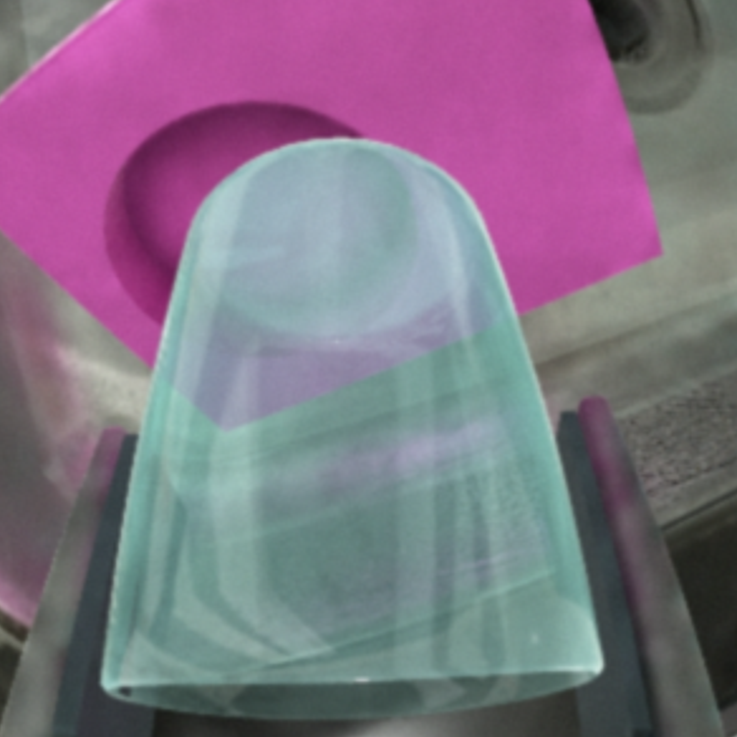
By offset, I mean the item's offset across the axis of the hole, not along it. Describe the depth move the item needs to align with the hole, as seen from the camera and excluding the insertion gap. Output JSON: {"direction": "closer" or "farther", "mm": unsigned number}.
{"direction": "farther", "mm": 3.8}

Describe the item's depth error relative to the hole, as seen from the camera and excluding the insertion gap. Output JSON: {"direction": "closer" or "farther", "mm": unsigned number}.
{"direction": "closer", "mm": 3.8}

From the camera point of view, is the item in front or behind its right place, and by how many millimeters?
In front, 3.8 mm

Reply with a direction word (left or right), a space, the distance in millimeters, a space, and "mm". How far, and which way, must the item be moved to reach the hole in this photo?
left 13.8 mm

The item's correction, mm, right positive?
-13.8 mm

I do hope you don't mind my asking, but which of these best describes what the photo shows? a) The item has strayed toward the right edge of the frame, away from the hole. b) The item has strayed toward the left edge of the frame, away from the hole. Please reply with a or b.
a

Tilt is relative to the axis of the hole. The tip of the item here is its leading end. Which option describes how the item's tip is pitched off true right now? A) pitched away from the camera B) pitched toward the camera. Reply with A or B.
B
